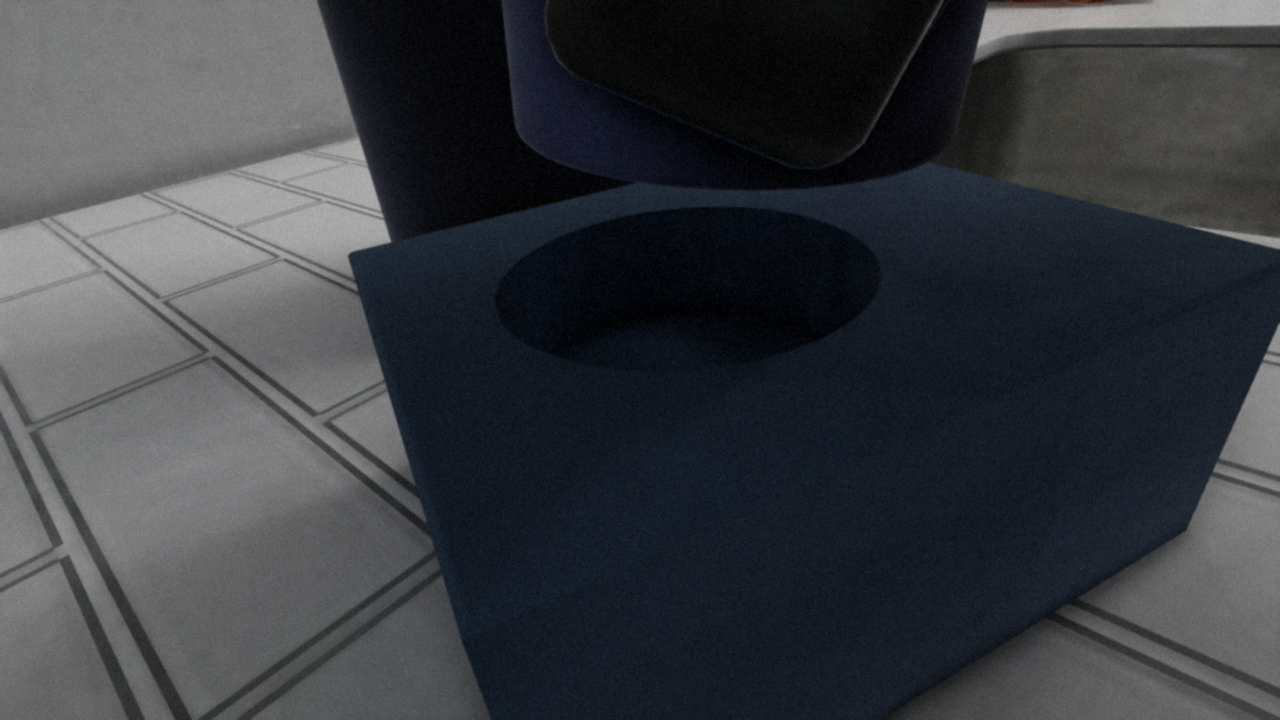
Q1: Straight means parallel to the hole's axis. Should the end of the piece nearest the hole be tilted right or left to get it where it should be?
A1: right
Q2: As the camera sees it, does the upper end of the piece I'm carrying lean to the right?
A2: Yes
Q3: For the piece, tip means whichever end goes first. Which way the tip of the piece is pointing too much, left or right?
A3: It points too much to the left.
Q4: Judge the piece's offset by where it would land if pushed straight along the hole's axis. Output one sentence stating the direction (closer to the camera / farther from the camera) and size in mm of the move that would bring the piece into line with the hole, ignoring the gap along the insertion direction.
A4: Move it 0.6 mm farther from the camera.
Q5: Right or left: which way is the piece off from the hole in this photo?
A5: It's off to the right.
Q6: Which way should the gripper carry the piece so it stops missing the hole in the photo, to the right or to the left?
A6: It should carry it to the left.
